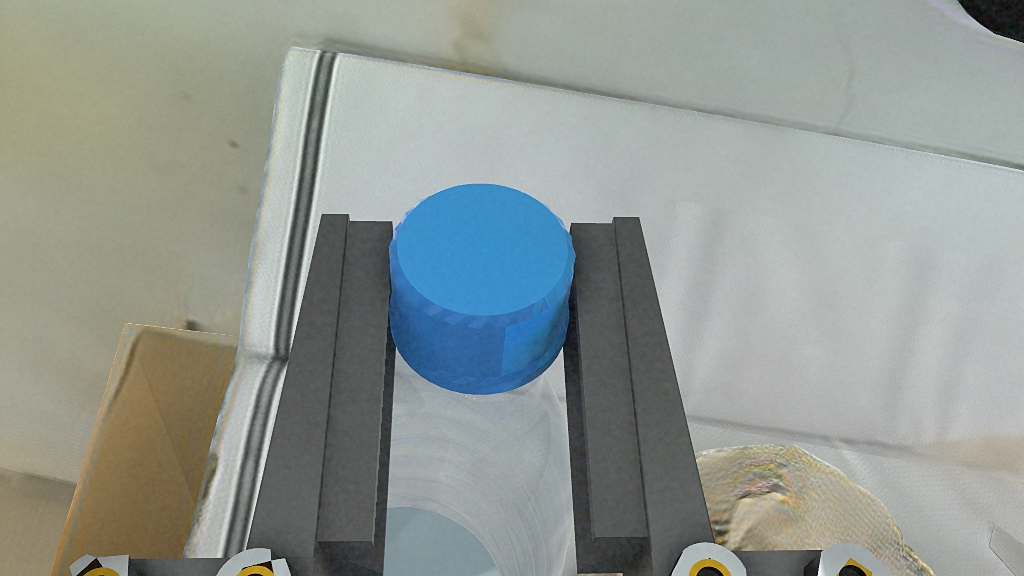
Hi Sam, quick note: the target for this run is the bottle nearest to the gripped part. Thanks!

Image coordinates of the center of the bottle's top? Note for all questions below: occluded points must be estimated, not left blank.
(484, 337)

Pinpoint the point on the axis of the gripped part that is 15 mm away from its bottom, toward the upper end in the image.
(481, 267)

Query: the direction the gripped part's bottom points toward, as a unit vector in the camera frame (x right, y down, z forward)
[-0.06, 0.59, 0.80]

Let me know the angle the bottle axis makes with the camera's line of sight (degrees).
33.4 deg

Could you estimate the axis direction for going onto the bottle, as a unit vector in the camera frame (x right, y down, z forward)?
[-0.18, 0.58, 0.80]

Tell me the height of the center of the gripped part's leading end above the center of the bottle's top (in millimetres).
4 mm

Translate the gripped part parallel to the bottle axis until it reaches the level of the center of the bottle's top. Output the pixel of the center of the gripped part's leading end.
(475, 329)

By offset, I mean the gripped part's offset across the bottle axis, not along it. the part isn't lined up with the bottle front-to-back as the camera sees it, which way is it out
back, away from the camera

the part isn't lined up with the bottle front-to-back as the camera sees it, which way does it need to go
forward, toward the camera

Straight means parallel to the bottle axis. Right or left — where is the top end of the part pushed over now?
It is pushed over to the left.

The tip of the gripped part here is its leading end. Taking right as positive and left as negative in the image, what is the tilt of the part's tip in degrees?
7.0°
